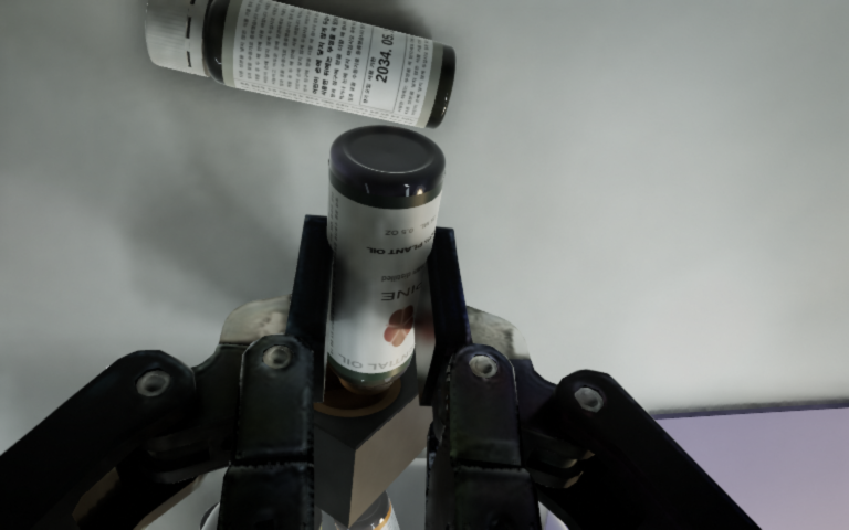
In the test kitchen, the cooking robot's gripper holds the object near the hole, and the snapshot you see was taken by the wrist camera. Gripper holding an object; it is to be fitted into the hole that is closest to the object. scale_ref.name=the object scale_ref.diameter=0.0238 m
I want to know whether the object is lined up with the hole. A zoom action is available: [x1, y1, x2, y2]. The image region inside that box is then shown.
[110, 10, 550, 450]
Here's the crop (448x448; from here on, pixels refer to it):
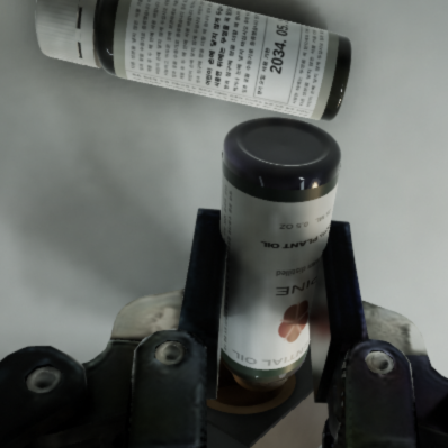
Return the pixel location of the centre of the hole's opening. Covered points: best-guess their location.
[241, 376]
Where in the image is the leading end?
[260, 368]
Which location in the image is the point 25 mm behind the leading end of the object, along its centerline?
[267, 303]
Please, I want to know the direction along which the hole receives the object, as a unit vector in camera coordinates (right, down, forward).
[-0.12, 0.90, 0.43]
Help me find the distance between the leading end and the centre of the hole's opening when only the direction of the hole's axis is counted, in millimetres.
3.5
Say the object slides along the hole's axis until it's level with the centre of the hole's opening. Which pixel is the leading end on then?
[259, 378]
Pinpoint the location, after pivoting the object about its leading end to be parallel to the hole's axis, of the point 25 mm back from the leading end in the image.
[268, 289]
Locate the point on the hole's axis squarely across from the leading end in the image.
[242, 366]
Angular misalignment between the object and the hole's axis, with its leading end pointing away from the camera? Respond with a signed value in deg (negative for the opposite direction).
+14
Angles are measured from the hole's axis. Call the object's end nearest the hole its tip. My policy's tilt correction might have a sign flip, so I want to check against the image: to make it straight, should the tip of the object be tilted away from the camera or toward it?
The tip should be tilted toward the camera.
